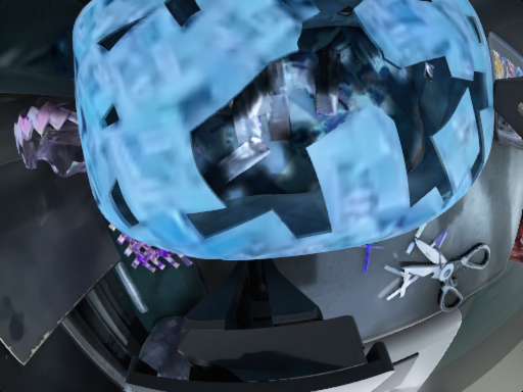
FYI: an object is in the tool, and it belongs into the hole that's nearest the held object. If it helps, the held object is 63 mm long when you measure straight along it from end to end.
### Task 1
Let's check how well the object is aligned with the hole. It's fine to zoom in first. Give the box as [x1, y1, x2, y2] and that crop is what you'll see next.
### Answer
[210, 250, 320, 360]
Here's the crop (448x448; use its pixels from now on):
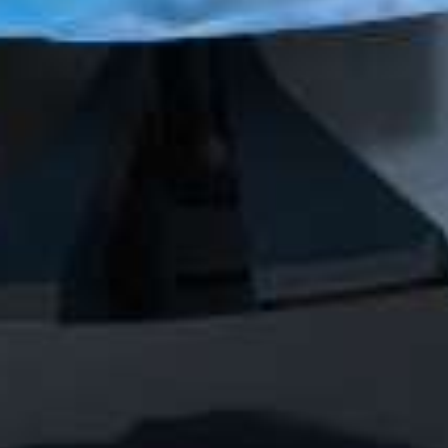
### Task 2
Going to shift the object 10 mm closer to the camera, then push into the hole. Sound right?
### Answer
Not yet. Tilt the object's tail end 2° left and 20° closer to the camera, pivoting on its leading end. Then make that move, and push it straight in.
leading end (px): [209, 207]
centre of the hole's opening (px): [220, 279]
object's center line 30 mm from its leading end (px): [191, 51]
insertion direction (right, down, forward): [0.12, 0.95, 0.28]
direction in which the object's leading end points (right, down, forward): [0.11, 0.99, -0.07]
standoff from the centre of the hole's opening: 9 mm
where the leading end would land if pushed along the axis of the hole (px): [215, 240]
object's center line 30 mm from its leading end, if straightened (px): [187, 76]
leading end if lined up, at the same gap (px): [214, 247]
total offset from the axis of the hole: 10 mm
